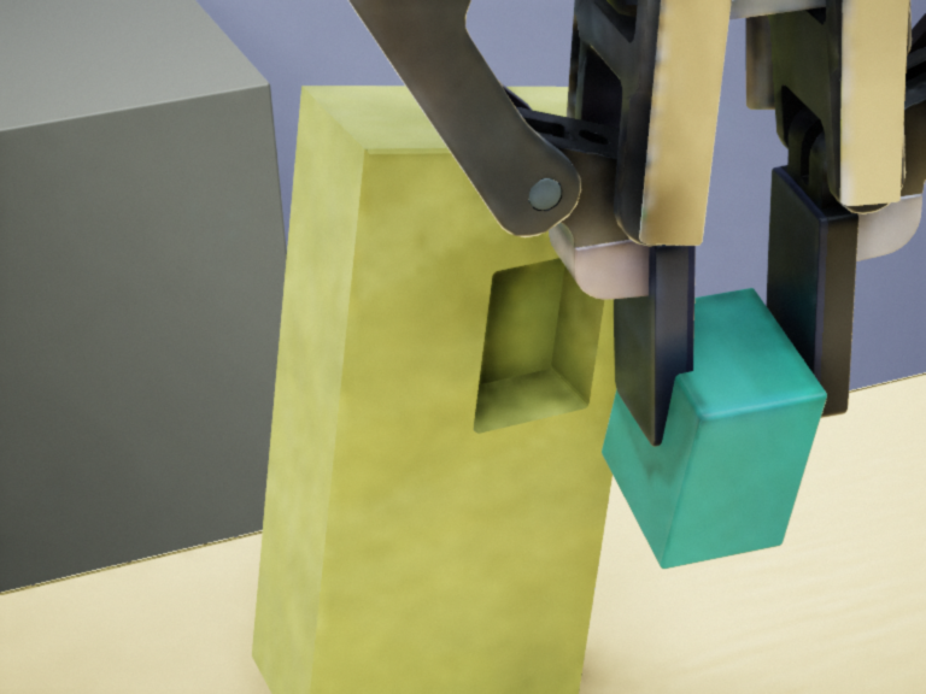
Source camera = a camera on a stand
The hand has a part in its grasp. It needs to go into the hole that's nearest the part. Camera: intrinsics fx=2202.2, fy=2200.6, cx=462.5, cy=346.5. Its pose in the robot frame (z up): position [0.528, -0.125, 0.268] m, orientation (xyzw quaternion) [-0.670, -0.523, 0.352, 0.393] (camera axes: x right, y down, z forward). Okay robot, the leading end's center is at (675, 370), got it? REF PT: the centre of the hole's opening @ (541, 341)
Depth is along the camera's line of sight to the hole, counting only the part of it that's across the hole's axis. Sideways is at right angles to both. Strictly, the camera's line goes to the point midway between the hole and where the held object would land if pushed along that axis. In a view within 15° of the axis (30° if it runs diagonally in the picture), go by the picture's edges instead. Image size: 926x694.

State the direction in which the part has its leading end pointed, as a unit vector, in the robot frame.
[-0.99, -0.06, 0.16]
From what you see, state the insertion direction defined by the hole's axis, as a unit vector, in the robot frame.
[-0.99, -0.16, 0.00]
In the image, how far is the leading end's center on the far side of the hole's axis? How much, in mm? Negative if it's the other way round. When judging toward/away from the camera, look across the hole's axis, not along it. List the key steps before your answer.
Leading end at (675, 370), hole at (541, 341)
Gap along the axis ≈ 29.7 mm
Pushed straight in, it lands at (605, 305)
Its miss has a component of 20.2 px away from the camera
Scale that way ≈ 4.49 px/mm
Offset = 20.2 / 4.49 = 4.5 mm
Final answer: 4.5
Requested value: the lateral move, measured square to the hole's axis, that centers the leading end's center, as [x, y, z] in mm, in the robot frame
[2.0, -12.8, -4.5]
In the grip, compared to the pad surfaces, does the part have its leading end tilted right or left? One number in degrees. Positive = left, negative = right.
1
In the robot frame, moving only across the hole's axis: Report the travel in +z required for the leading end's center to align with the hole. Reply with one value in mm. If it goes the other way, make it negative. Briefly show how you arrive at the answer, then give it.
Move down in the image ≈ 13.0 mm, along [0.12, -0.78, -0.62]
Move away from the camera ≈ -4.5 mm, along [-0.10, 0.61, -0.79]
z: 13.0 × -0.62 + -4.5 × -0.79 = -4.5 mm
Final answer: -4.5
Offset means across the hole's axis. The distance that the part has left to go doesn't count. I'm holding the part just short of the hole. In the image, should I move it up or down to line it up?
down
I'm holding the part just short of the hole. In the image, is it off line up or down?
up
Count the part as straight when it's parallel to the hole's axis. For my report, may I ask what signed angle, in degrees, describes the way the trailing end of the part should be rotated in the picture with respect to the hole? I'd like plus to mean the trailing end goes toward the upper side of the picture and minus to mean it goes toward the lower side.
+10°
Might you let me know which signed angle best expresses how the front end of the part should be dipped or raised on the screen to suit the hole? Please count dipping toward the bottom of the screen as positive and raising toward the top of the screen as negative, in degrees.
+10°
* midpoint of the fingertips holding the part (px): (731, 401)
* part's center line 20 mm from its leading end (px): (717, 437)
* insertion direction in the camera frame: [-0.36, -0.40, 0.85]
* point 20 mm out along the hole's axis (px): (585, 386)
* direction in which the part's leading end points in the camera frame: [-0.27, -0.55, 0.79]
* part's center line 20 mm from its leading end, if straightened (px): (728, 418)
